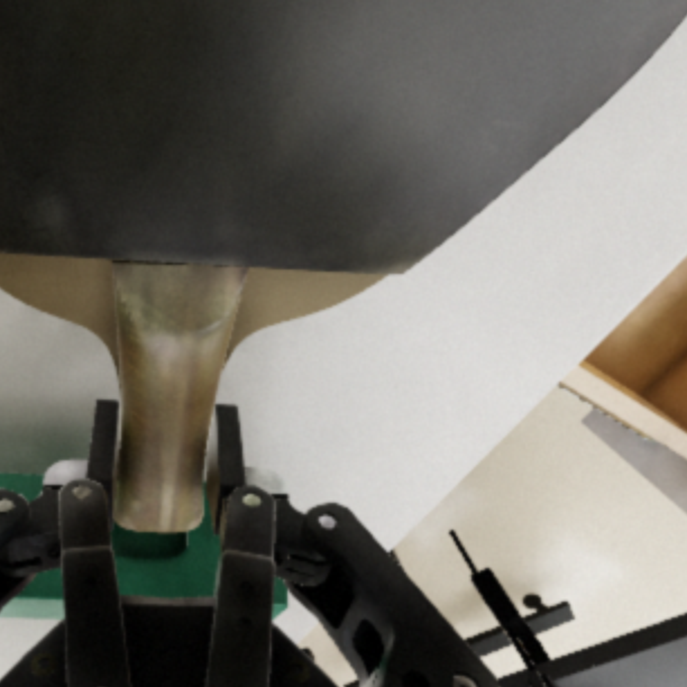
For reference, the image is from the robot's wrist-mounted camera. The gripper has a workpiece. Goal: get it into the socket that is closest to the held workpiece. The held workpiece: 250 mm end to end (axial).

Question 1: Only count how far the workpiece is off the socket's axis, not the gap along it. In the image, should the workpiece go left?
Yes
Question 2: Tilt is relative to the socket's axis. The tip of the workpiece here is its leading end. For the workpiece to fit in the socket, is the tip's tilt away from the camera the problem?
No
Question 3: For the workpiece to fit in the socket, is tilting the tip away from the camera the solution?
Yes
